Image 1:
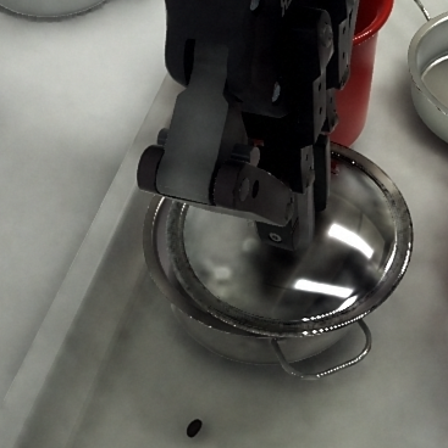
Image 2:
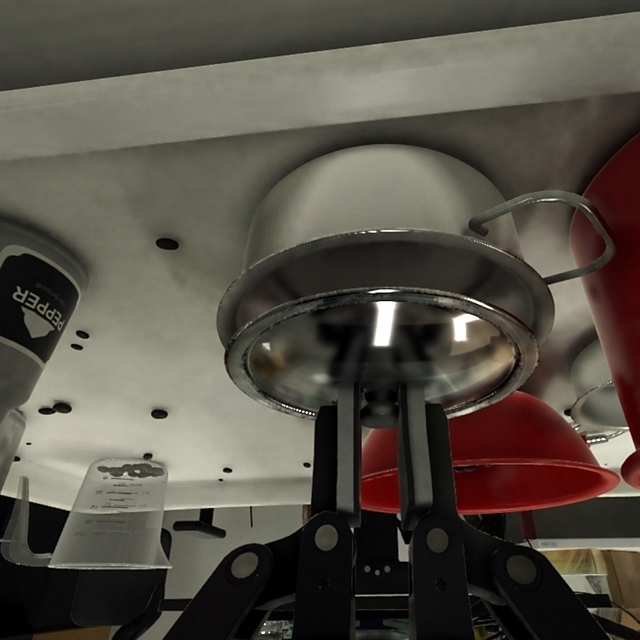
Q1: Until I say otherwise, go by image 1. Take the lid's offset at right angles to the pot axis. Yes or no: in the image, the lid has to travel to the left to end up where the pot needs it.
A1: Yes
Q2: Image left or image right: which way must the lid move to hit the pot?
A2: Image left
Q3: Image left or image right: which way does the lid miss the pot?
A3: Image right
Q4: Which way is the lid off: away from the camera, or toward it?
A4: toward
